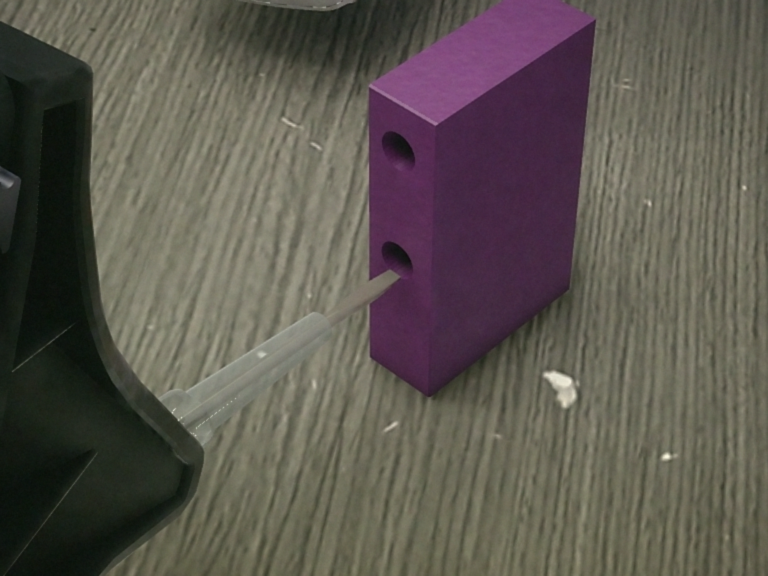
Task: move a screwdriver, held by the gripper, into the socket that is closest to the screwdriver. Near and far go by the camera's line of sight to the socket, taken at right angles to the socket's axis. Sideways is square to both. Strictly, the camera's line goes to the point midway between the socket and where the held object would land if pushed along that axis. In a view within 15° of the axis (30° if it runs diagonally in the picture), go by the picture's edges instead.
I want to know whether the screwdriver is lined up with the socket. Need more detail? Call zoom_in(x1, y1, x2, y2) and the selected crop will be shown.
zoom_in(280, 200, 450, 370)
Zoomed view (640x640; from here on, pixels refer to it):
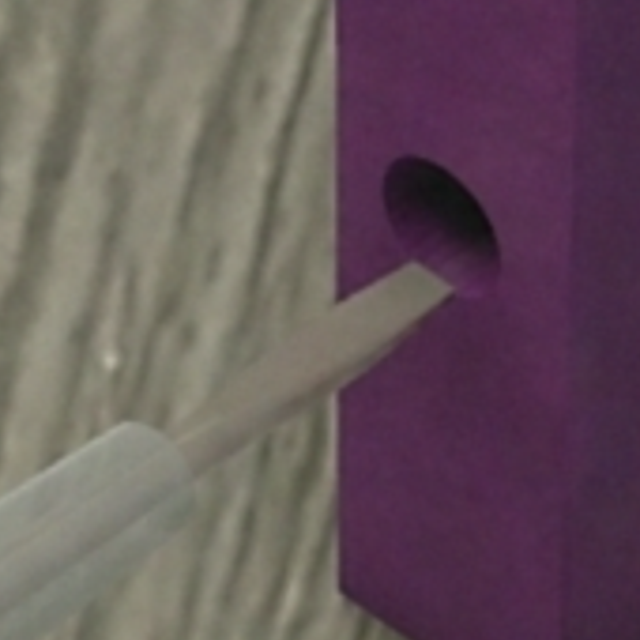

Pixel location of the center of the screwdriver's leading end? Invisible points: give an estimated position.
(434, 278)

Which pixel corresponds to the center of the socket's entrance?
(441, 227)

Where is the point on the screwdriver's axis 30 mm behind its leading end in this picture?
(65, 536)

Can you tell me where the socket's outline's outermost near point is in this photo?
(477, 201)

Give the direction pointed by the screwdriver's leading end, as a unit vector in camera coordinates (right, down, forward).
[0.61, -0.43, 0.67]

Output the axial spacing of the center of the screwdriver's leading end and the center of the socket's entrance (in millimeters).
2.1 mm

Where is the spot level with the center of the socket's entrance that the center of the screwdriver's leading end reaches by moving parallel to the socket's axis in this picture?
(462, 258)

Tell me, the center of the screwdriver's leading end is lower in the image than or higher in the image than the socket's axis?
Lower

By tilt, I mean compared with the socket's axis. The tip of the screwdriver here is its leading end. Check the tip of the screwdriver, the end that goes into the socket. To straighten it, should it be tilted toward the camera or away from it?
Toward the camera

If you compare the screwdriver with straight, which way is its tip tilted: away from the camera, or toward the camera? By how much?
Away from the camera, 10 degrees
